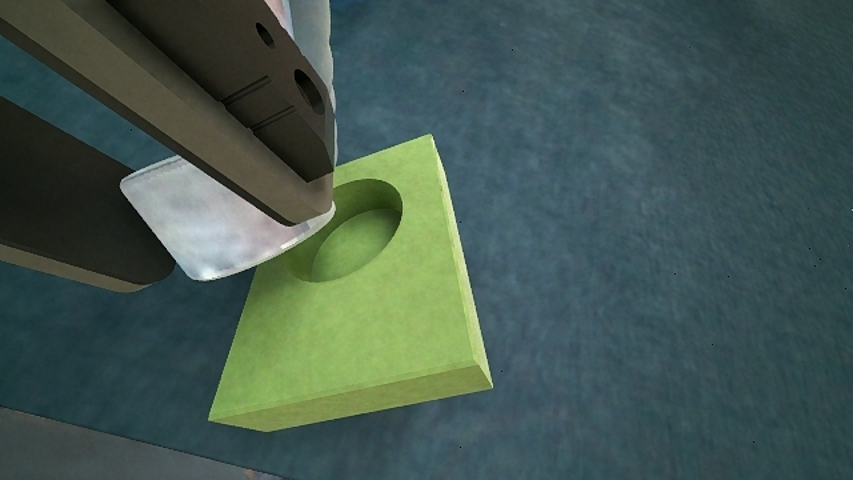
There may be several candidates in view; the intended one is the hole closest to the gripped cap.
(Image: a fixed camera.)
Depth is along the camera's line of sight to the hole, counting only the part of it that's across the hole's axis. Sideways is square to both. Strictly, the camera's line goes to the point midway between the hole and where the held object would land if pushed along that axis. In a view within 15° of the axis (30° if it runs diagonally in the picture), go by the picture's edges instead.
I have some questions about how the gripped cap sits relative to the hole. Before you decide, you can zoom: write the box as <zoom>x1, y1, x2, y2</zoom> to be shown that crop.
<zoom>80, 110, 440, 470</zoom>
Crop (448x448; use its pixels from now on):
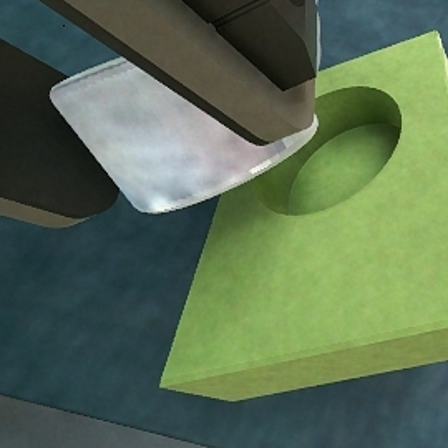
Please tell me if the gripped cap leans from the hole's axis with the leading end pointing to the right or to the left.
left
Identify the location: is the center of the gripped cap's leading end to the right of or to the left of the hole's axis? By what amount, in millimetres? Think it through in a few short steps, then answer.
Leading end at [237, 162], hole at [325, 143]
Gap along the axis ≈ 8.7 mm
Pushed straight in, it lands at [266, 188]
Its miss has a component of 73.7 px to the left
Scale that way ≈ 5.03 px/mm
Offset = 73.7 / 5.03 = 14.7 mm
Final answer: left, 14.7 mm
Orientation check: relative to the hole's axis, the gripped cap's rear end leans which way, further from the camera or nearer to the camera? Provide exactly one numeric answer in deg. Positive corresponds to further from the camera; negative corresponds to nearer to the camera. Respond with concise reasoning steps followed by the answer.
If it were straight, the gripped cap would be seen about 59° from end-on
It's seen about 78° from end-on
Its rear end leans 78 - 59 = 19° further from the camera, so its leading end points nearer to the camera
Final answer: 19
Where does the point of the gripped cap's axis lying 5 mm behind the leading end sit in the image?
[222, 138]
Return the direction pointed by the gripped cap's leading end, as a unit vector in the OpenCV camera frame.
[0.32, 0.86, 0.40]
